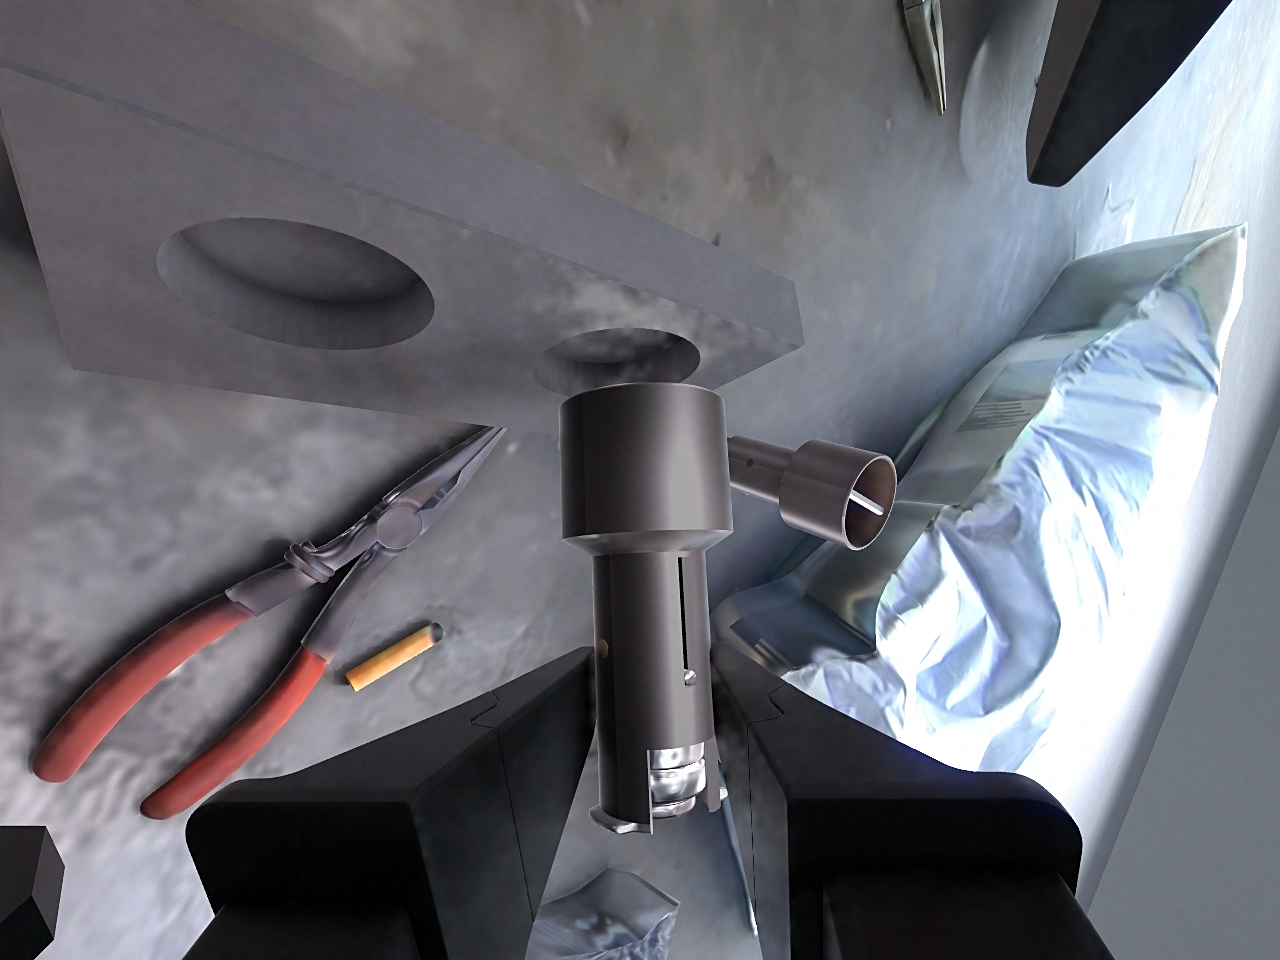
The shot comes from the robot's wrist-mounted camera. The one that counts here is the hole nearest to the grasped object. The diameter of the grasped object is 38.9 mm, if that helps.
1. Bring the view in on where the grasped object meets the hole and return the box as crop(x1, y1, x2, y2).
crop(210, 150, 940, 880)
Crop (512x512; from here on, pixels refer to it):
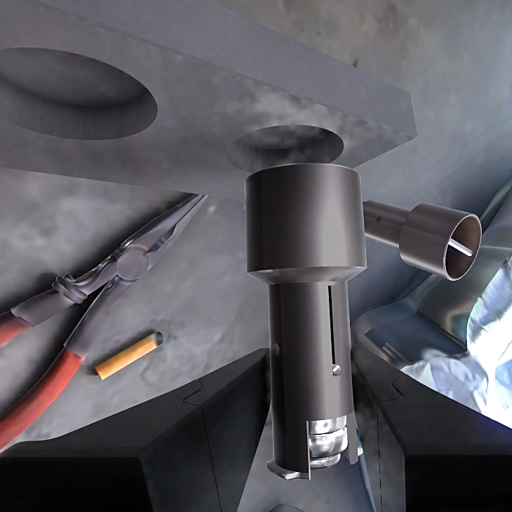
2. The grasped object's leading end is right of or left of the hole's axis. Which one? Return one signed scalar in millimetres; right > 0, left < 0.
5.0
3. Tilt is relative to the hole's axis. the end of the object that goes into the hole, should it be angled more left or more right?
left
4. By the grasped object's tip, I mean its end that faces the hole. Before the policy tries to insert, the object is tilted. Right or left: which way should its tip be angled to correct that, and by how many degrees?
Left, 3 degrees
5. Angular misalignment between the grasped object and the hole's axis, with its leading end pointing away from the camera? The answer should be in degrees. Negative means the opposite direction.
-4
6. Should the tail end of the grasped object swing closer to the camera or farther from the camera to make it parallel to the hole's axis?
Closer
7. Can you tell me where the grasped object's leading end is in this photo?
(302, 180)
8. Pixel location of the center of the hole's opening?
(285, 153)
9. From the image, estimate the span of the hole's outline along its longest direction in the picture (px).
119 px
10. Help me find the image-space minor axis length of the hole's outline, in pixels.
50 px
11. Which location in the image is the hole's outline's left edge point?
(226, 158)
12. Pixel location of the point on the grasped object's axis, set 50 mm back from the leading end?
(309, 332)
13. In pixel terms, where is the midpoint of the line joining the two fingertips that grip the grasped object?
(318, 356)
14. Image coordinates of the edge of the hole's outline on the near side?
(281, 125)
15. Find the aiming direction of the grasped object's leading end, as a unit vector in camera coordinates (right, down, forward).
[-0.05, -0.99, 0.16]
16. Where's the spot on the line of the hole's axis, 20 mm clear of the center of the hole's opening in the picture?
(290, 209)
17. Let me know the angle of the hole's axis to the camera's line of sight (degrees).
66°
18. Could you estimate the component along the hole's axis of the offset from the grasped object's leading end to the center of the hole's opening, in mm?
10.5 mm
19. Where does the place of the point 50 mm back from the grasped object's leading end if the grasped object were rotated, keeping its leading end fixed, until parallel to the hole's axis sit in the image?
(317, 332)
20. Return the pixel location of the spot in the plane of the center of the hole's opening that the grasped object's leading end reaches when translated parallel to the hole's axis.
(299, 152)
